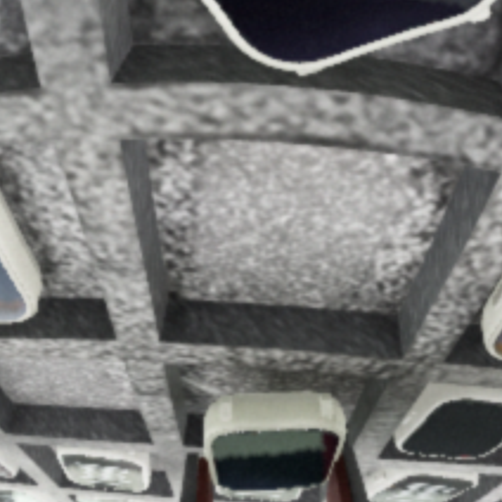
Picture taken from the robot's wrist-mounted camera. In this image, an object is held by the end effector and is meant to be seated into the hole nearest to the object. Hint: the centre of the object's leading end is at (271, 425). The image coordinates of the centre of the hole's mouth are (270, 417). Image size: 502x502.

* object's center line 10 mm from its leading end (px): (273, 456)
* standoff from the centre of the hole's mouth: 2.6 mm
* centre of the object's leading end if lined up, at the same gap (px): (270, 425)
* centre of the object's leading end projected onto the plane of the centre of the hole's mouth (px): (272, 418)
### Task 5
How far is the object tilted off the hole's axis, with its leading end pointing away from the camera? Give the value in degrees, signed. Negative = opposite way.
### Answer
3
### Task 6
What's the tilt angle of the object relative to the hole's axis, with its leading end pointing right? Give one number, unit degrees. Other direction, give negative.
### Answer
-5
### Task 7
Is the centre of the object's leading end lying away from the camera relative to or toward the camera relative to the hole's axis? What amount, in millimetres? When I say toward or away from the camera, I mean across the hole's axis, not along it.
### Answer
away, 0.4 mm
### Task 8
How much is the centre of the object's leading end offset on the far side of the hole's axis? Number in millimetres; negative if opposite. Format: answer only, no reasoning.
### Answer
0.4
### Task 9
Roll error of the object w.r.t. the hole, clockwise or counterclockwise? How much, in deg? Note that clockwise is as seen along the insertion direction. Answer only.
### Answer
counterclockwise, 2 degrees
